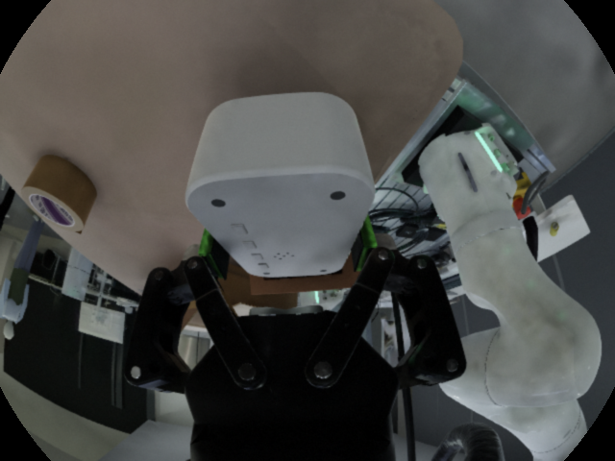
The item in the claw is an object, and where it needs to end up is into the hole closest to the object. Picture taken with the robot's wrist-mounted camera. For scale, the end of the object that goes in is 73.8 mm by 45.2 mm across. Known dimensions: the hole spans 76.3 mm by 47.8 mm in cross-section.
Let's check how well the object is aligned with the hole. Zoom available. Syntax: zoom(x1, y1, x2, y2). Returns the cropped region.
zoom(110, 30, 420, 340)
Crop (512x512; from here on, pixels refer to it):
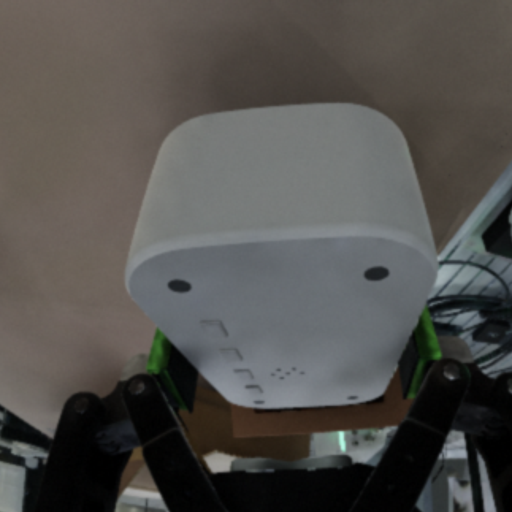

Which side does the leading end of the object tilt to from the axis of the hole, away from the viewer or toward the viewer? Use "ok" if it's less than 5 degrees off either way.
Away
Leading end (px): [305, 365]
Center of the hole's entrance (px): [312, 367]
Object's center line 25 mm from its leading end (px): [302, 347]
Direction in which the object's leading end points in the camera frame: [0.01, 0.41, 0.91]

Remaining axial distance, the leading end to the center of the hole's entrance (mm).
Unclear at this size: roughly 12 to 35 mm. A closer look would help.
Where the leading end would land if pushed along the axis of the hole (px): [314, 366]
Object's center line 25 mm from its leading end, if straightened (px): [290, 362]
